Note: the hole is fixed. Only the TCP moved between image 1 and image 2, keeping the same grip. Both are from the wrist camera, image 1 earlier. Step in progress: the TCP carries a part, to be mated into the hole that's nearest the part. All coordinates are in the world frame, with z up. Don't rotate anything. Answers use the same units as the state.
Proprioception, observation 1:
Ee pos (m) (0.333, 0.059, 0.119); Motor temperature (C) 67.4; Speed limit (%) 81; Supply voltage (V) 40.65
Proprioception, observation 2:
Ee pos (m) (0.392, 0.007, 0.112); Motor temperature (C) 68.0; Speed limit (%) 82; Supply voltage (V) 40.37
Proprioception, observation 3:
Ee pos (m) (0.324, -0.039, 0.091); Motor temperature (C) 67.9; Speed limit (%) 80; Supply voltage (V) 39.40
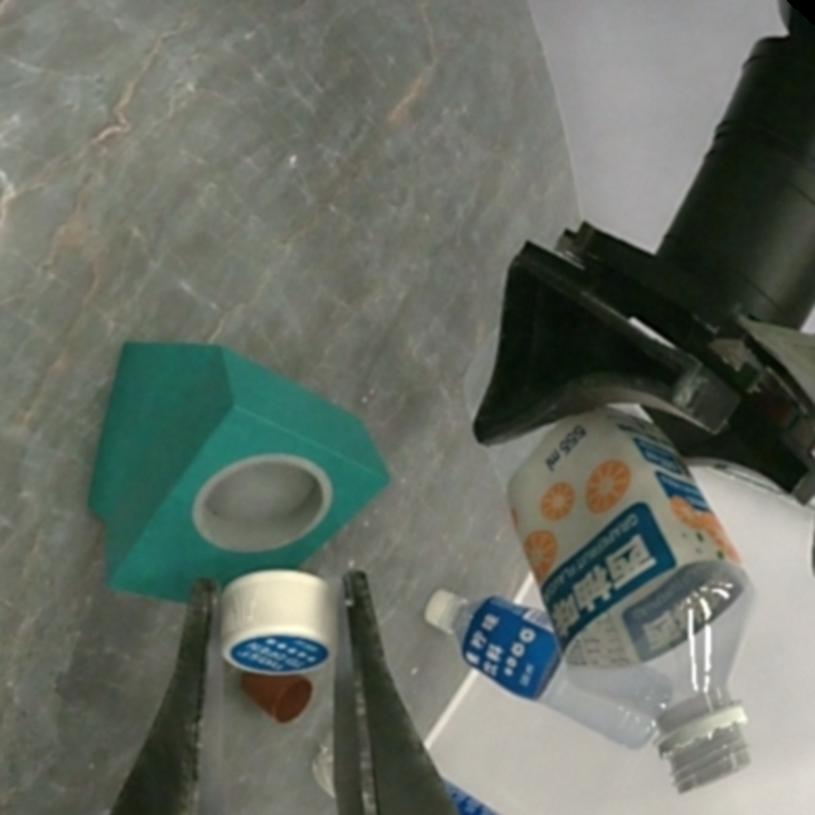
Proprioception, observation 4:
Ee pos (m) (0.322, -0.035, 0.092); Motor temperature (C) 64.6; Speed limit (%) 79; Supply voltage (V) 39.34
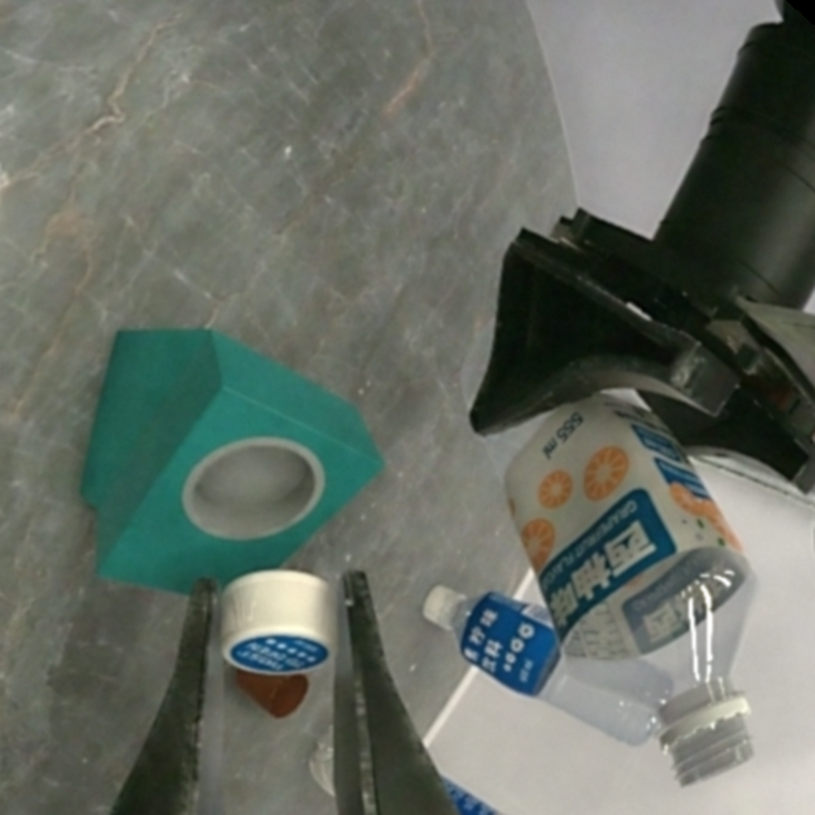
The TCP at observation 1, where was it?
(0.333, 0.059, 0.119)

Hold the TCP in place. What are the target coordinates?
(0.322, -0.035, 0.092)
